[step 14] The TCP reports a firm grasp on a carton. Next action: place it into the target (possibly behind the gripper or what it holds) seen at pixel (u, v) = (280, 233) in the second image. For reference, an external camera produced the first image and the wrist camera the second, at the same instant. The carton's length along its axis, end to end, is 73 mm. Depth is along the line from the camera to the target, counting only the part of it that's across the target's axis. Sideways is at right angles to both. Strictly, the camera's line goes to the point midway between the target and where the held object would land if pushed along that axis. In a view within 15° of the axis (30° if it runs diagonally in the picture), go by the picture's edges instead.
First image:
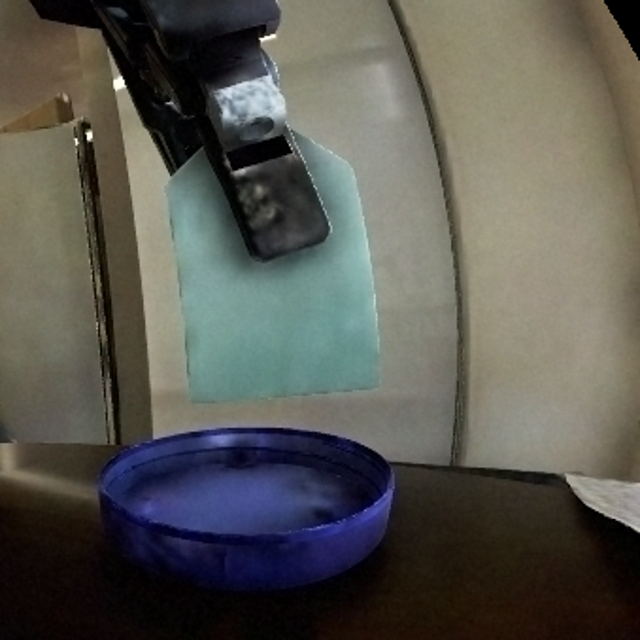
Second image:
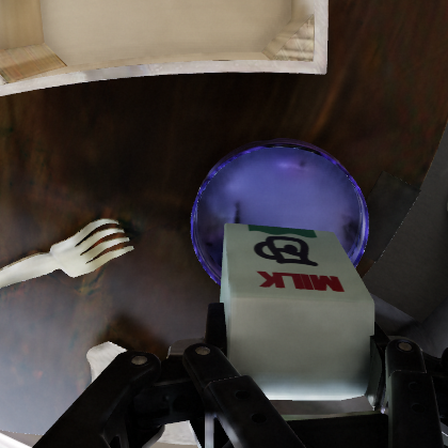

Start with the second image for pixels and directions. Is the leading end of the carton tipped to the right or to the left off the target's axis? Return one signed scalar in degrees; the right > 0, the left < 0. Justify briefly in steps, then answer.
Leading end at (274, 273)
50 mm back along its center line: (289, 344)
If it were straight, that would be at (280, 347)
The difference has a component of 8.6 px to the right
At about 2.64 px/mm, that's 8.6 / 2.64 = 3.3 mm
Its tail end leans asin(3.3 / 50) = 4° that way, so its leading end points to the left
Answer: -4
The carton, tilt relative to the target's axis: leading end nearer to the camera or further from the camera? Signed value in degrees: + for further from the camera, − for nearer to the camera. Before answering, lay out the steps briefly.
Leading end at (274, 273)
50 mm back along its center line: (289, 344)
If it were straight, that would be at (280, 347)
The difference has a component of 2.3 px nearer to the camera
At about 1.91 px/mm, that's 2.3 / 1.91 = 1.2 mm
Its tail end leans asin(1.2 / 50) = 1° that way, so its leading end points further from the camera
Answer: 1
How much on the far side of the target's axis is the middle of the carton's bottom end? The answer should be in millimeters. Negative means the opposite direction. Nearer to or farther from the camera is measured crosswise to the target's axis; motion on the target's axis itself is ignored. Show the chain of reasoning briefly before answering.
The second image: leading end at (274, 273), target at (280, 233)
The first image: leading end at (275, 386), target at (247, 466)
Let g be the gap along the axis, d the offset away from the second image's camera, and s the offset to the right in the second image
s ≈ -5.5 mm
In the second image it looks 18.5 mm out along the axis: 0.48 g + 0.88 d + 0.02 s = 18.5
In the first image it looks 23.3 mm out along the axis: 0.95 g + 0.11 d + 0.31 s = 23.3
Solving: g = 25.5 mm, d = 7.2 mm
Answer: 7.2
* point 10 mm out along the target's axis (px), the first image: (247, 435)
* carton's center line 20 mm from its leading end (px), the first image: (270, 317)
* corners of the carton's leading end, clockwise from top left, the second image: (225, 221), (336, 230), (315, 318), (216, 312)
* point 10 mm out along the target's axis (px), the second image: (282, 242)
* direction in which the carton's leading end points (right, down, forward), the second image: [0.03, -0.54, 0.84]
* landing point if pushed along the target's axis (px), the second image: (272, 246)
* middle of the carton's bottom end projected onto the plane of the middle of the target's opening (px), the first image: (274, 469)
